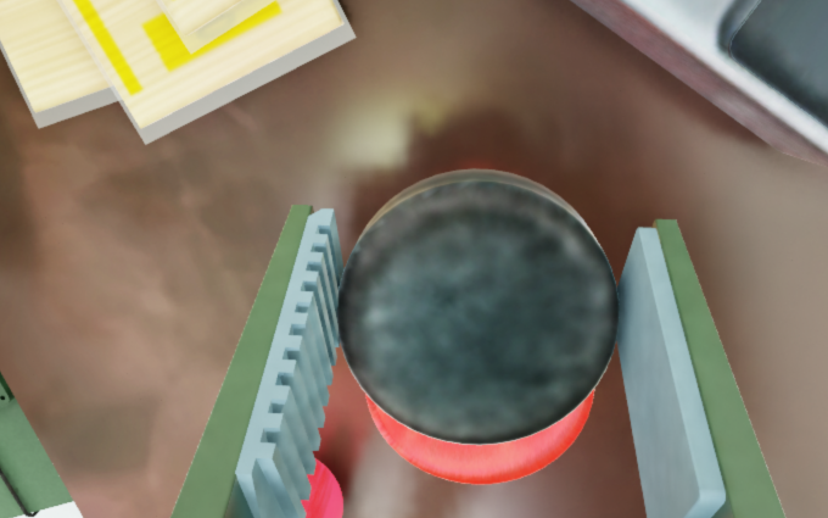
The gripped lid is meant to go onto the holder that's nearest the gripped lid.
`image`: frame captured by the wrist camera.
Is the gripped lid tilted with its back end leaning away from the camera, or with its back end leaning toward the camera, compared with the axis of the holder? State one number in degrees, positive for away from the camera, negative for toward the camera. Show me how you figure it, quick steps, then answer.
Leading end at (476, 298)
10 mm back along its center line: (476, 318)
If it were straight, that would be at (476, 319)
The difference has a component of 0.9 px toward the camera
At about 4.99 px/mm, that's 0.9 / 4.99 = 0.2 mm
Its back end leans asin(0.2 / 10) = 1° that way, so its leading end points away from the camera
Answer: -1

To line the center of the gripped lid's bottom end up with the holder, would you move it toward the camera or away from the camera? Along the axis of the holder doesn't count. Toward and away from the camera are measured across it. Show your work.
Leading end at (476, 298), holder at (478, 388)
Gap along the axis ≈ 5.1 mm
Pushed straight on, it lands at (475, 289)
Its miss has a component of 98.9 px toward the camera
Scale that way ≈ 4.26 px/mm
Offset = 98.9 / 4.26 = 23.2 mm
Answer: away
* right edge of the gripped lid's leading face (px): (608, 297)
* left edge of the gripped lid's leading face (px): (346, 300)
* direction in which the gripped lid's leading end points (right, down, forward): [0.04, -0.28, 0.96]
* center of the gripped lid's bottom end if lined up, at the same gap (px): (478, 401)
